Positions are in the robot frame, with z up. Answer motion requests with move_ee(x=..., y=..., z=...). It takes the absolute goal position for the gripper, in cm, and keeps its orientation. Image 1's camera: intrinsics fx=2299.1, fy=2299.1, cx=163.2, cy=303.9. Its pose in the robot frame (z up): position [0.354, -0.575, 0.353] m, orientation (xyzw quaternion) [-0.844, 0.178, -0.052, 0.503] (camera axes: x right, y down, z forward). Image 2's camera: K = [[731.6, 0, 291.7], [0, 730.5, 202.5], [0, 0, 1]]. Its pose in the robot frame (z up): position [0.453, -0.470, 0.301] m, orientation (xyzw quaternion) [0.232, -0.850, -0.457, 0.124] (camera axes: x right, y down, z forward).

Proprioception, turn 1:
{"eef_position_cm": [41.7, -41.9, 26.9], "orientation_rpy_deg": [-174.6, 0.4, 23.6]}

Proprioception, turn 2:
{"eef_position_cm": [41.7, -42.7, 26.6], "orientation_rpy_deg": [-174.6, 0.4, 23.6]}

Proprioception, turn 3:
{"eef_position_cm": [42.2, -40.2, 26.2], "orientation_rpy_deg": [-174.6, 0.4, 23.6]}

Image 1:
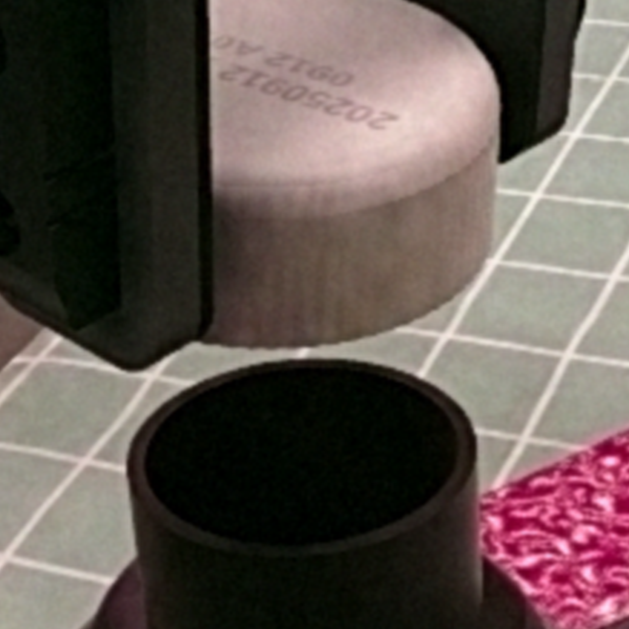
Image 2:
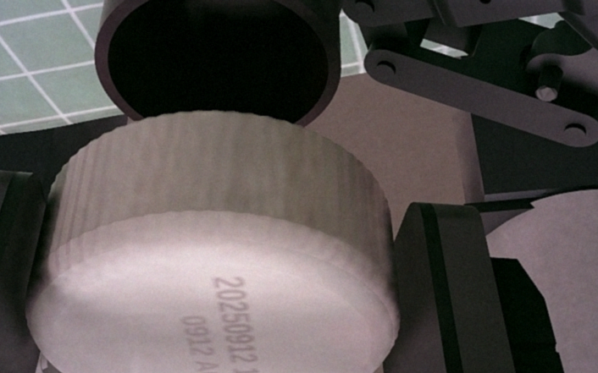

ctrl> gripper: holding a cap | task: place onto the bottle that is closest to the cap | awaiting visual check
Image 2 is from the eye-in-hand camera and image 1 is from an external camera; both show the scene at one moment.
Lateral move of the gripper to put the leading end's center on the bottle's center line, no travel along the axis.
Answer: move_ee(x=42.4, y=-40.2, z=26.2)

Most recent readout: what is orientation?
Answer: [-174.6, 0.4, 23.6]

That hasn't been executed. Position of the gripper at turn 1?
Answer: [41.7, -41.9, 26.9]
